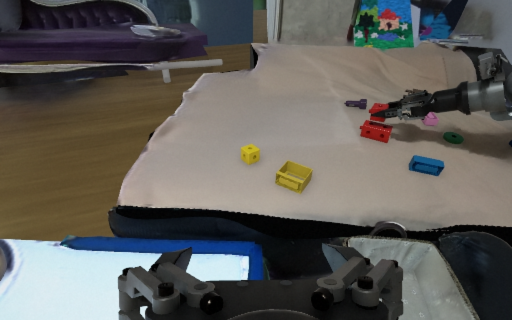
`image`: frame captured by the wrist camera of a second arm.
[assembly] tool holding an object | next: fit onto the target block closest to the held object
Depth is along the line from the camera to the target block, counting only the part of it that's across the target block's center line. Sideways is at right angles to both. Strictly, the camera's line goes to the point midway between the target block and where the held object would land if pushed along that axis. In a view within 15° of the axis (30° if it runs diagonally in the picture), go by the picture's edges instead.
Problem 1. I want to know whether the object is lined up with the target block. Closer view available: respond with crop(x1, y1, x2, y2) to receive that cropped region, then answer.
crop(310, 60, 410, 160)
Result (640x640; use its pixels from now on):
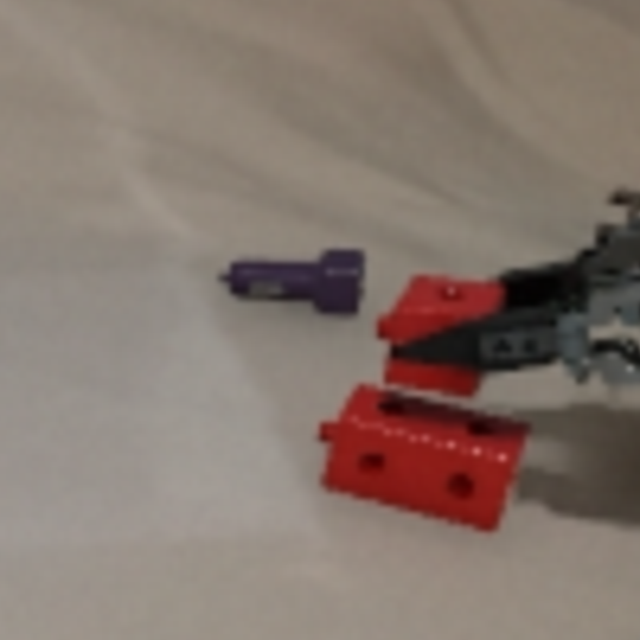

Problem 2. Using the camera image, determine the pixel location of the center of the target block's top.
(434, 418)

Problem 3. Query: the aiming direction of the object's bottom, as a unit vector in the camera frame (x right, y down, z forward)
[0.08, 0.84, 0.53]

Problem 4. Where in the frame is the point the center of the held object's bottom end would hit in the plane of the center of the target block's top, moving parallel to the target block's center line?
(427, 416)

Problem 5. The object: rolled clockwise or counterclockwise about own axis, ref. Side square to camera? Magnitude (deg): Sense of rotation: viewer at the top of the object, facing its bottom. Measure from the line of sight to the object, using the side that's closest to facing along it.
Hard to tell from this view: somewhere between 21.0° clockwise and 12.0° counterclockwise. I'd look again from closer, or from another side.

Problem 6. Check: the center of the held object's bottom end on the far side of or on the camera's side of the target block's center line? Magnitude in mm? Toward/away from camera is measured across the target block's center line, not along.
Unclear from this view: somewhere between 17.0 mm to the camera's side and 7.0 mm to the far side. A closer look or another angle would help.

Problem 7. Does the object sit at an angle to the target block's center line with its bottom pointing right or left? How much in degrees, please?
5.8° right

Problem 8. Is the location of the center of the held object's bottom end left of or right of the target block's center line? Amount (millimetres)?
Unclear from this view: somewhere between 9.0 mm left and 1.0 mm right. I'd look again from closer, or from another side.

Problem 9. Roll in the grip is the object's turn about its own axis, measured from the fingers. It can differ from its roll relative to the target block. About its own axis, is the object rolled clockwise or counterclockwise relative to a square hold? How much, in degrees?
Can't tell exactly from this view: somewhere between 27.0° clockwise and 5.0° counterclockwise. A closer look or another angle would help.

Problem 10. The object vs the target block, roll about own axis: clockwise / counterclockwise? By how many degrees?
Hard to tell from this view: probably between 7.0° clockwise and 26.0° counterclockwise. A closer look or another angle would help.
